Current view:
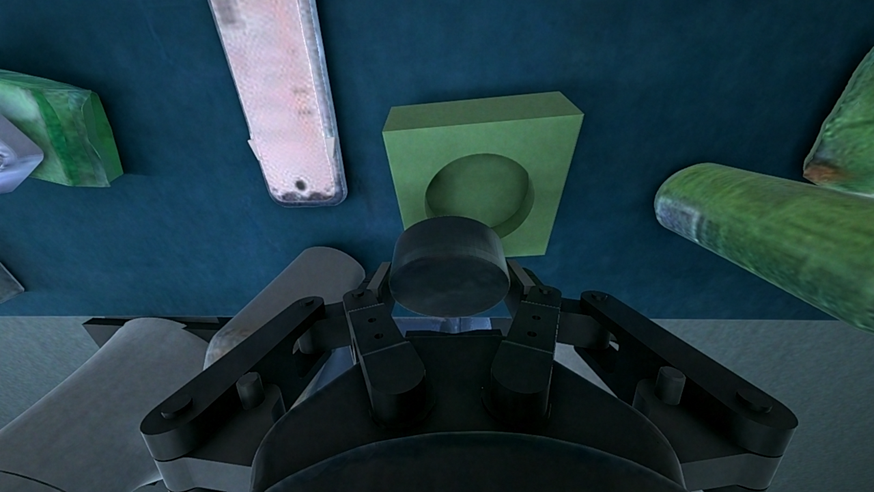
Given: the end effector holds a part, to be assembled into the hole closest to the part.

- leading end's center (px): (448, 255)
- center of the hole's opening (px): (478, 204)
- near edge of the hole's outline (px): (476, 153)
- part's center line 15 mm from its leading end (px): (448, 276)
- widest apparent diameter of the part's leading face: 108 px
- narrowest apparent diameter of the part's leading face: 69 px
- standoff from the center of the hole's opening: 30 mm
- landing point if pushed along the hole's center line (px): (447, 221)
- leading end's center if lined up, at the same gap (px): (484, 238)
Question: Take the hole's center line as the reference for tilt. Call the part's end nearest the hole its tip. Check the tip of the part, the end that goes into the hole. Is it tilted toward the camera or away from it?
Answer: Toward the camera
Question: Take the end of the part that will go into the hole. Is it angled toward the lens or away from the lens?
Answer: Toward the lens
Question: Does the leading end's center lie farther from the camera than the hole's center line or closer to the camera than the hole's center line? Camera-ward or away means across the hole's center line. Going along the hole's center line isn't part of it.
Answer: farther
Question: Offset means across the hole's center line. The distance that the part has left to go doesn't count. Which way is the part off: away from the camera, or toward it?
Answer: away
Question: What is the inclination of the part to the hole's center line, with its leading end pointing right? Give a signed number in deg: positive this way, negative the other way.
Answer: 1
